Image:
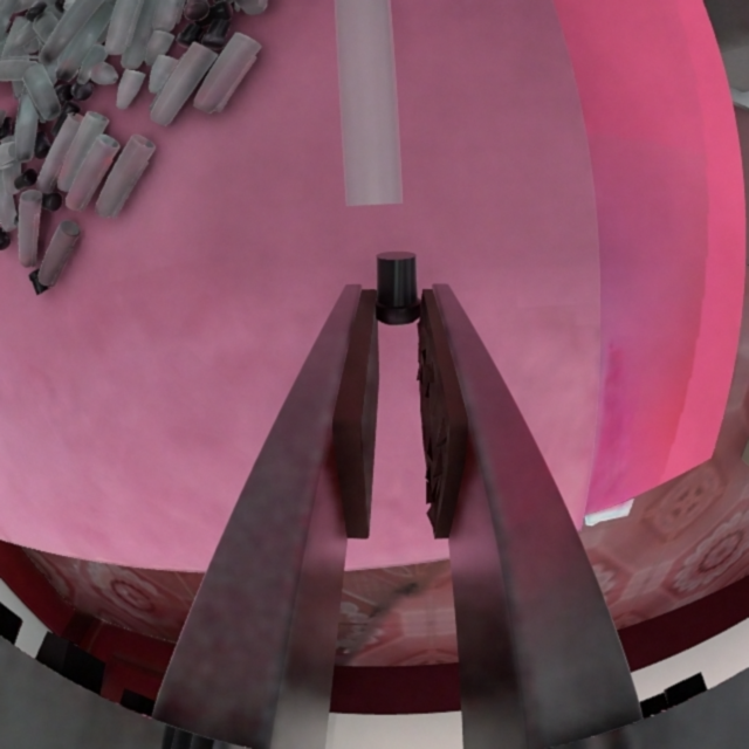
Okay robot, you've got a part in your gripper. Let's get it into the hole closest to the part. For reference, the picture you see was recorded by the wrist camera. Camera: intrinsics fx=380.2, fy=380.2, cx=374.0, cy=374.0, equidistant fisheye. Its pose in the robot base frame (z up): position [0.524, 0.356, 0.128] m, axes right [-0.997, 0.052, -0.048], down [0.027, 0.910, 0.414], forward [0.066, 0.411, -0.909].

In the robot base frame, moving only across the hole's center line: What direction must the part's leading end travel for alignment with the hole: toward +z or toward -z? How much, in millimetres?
Hard to tell from this view: probably between 10 mm -z and 7 mm +z. A closer look or another angle would help.
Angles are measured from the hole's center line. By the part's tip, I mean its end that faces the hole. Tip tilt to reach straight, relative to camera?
4° away from the camera.
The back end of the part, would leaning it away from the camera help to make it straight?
No
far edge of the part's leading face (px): [395, 251]
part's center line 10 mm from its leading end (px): [397, 308]
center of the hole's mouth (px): [374, 204]
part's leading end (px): [396, 255]
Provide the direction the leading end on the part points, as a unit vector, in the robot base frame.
[-0.01, -1.00, 0.10]
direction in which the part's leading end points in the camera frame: [-0.05, -0.87, -0.50]
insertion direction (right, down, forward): [-0.05, -0.90, -0.44]
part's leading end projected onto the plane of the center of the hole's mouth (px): [393, 203]
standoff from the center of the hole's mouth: 9 mm
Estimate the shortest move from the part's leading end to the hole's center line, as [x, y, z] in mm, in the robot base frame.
[3.3, 0.0, 0.1]
